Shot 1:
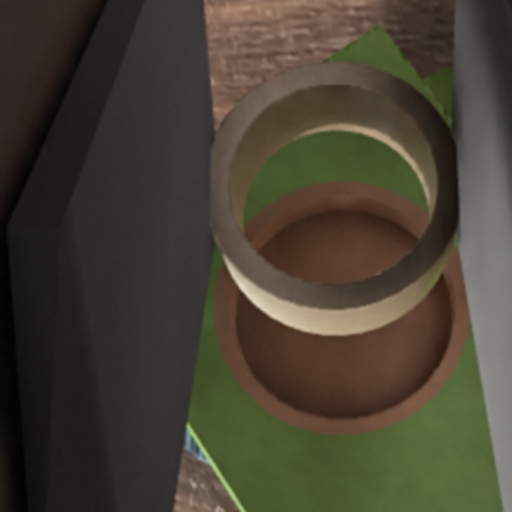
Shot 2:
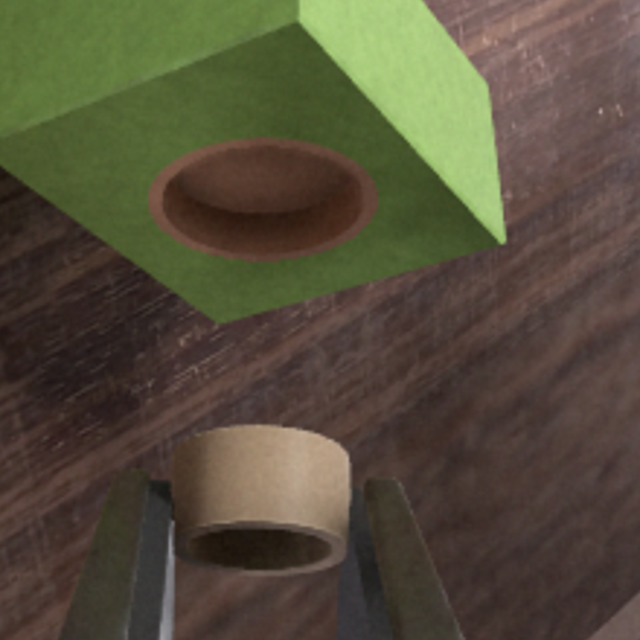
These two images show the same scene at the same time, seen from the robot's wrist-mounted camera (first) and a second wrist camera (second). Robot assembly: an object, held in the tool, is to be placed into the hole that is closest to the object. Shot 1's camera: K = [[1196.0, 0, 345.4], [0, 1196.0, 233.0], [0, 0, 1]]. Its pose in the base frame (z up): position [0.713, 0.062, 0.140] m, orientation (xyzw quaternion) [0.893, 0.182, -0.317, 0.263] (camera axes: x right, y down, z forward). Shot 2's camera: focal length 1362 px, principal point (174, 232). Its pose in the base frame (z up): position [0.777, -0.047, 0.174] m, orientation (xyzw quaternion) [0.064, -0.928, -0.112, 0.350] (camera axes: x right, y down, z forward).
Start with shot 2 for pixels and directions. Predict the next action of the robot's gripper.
It's lined up and straight, so push it straight in.
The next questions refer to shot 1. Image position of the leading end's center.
(336, 219)
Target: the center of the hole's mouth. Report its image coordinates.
(342, 304)
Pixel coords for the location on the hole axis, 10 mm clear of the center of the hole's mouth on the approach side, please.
(339, 288)
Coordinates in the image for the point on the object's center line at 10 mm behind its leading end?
(333, 185)
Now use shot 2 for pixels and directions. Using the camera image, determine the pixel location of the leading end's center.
(260, 457)
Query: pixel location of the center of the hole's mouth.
(262, 203)
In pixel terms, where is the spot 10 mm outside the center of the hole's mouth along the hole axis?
(263, 272)
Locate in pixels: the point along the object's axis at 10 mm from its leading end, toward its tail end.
(259, 542)
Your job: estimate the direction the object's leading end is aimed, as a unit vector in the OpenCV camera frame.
[0.04, -0.87, 0.49]
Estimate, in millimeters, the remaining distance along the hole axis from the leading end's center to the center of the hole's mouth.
33.8 mm
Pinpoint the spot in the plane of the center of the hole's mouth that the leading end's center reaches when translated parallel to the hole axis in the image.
(258, 210)
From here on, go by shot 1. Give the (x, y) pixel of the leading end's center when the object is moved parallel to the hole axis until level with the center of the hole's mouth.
(345, 291)
